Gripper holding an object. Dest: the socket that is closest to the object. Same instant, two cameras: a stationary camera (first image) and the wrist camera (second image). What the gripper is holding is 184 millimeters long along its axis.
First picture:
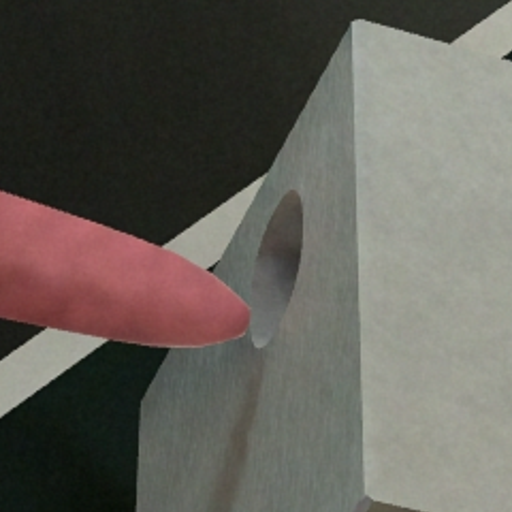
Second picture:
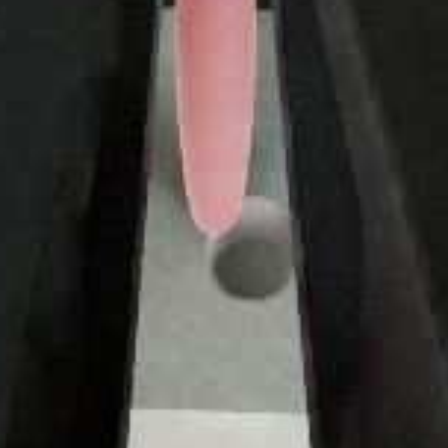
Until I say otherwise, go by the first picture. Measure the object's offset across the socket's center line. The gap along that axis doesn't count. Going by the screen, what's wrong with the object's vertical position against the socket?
It's low

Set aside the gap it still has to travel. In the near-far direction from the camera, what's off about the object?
It's too near the camera.
